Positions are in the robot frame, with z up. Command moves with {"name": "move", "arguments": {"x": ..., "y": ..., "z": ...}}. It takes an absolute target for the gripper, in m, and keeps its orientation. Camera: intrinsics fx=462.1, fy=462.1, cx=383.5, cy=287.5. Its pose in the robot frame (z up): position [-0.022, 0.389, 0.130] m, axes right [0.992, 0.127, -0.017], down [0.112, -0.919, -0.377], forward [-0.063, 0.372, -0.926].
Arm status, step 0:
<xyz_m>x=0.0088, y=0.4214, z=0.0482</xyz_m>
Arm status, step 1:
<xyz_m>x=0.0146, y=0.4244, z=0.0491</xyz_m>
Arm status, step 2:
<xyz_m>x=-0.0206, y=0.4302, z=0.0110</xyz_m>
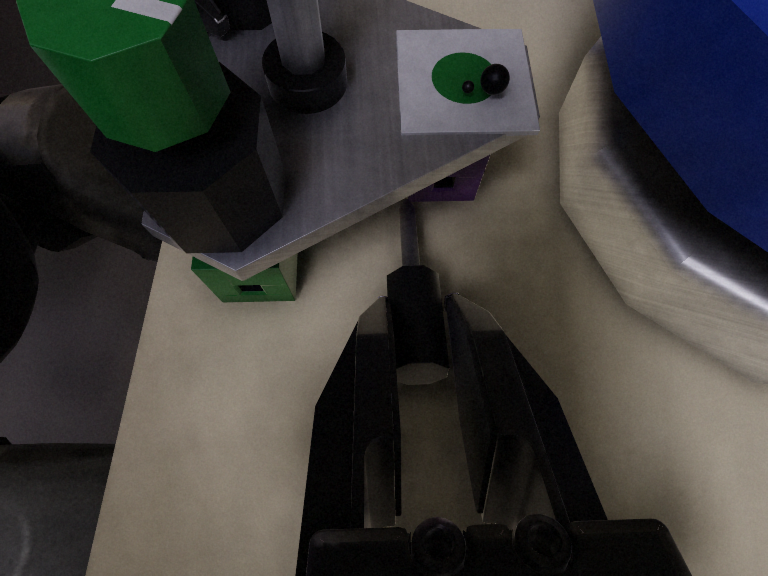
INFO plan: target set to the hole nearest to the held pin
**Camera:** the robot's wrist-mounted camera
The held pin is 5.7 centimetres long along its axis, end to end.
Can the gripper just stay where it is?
{"name": "move", "arguments": {"x": -0.0206, "y": 0.4302, "z": 0.0110}}
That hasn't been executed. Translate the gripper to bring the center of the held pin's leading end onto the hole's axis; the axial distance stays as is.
{"name": "move", "arguments": {"x": -0.0088, "y": 0.4319, "z": 0.0137}}
